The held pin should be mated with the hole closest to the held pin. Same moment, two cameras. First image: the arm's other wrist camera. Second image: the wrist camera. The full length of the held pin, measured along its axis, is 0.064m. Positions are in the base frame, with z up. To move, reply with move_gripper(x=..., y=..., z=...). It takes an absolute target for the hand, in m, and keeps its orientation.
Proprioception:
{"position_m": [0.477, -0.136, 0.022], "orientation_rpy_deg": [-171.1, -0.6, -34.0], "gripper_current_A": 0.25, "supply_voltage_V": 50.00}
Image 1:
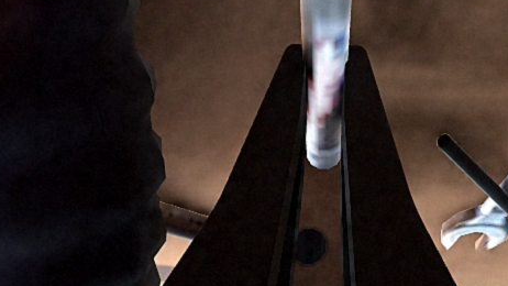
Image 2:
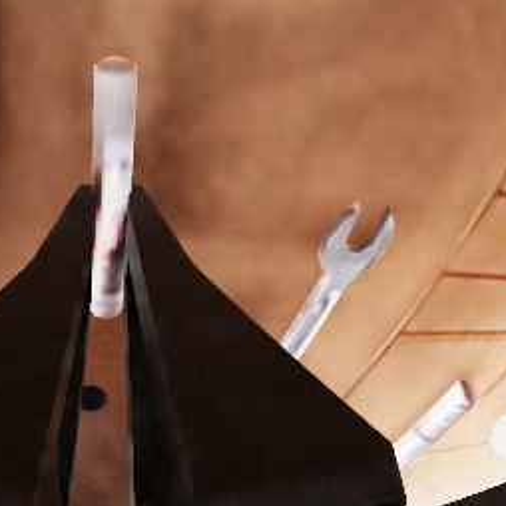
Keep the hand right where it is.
move_gripper(x=0.477, y=-0.136, z=0.022)
